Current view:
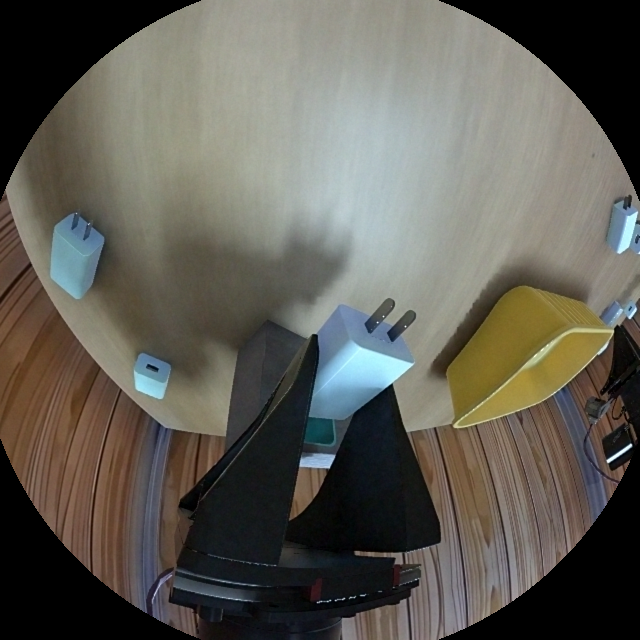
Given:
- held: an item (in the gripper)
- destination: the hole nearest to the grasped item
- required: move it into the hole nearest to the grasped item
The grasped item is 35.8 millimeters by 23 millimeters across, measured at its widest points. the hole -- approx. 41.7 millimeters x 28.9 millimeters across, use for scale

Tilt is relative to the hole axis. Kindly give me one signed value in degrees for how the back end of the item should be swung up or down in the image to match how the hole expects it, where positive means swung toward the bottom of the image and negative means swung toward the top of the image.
+10°

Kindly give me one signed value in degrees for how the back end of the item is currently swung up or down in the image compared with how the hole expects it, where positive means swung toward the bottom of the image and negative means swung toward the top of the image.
-10°

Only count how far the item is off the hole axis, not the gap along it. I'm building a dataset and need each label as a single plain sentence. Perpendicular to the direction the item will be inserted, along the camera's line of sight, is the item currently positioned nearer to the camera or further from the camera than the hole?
It is positioned nearer to the camera.

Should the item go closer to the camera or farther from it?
Farther

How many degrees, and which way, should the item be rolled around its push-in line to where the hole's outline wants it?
3° clockwise.

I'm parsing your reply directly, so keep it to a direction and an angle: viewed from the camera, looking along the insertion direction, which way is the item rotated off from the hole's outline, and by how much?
counterclockwise 3°

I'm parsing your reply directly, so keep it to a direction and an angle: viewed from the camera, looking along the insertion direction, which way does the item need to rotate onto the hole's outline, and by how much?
clockwise 3°

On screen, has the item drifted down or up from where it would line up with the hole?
Up

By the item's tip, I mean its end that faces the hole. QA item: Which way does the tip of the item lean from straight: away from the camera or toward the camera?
The tip leans 3° away from the camera.

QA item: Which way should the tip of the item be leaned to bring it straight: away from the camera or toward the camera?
The tip should be leaned 3° toward the camera.

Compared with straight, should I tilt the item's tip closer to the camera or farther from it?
Closer to the camera.

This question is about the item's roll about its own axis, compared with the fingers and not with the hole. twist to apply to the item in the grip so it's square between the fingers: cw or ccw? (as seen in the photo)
cw
